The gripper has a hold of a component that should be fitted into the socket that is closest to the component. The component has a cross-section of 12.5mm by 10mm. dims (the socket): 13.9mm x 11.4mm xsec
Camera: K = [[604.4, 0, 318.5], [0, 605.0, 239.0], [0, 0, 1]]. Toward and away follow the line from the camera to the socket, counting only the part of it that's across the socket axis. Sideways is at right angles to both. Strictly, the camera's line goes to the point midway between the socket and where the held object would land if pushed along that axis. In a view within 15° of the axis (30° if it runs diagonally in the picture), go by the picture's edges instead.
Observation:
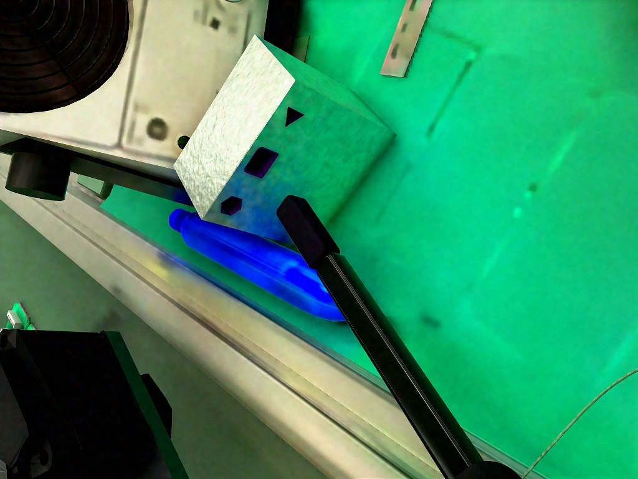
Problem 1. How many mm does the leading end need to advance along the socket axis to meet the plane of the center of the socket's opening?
30 mm
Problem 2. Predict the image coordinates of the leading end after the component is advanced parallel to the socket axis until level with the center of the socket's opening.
[262, 165]
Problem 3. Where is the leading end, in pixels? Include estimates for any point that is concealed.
[288, 203]
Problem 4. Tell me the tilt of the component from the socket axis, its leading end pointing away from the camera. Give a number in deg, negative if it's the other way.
-2.4
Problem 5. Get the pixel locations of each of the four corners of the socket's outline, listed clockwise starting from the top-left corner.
[259, 147], [277, 154], [262, 177], [244, 170]
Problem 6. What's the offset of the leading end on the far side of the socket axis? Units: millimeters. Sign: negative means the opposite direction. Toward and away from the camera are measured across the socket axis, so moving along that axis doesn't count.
+2
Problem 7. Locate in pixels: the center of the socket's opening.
[260, 162]
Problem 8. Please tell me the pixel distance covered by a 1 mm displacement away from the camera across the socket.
1.6
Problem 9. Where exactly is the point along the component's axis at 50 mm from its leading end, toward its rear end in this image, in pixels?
[340, 283]
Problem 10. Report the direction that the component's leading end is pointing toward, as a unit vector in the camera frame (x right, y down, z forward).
[-0.44, -0.67, 0.59]
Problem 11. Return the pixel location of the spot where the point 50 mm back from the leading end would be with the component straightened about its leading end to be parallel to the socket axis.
[340, 279]
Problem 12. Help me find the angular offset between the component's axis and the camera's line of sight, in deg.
49.2°
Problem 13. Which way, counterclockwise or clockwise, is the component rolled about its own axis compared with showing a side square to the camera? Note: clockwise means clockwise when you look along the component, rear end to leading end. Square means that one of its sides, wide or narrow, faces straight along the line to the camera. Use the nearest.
counterclockwise
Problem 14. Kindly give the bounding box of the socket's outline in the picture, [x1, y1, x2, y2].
[244, 147, 277, 177]
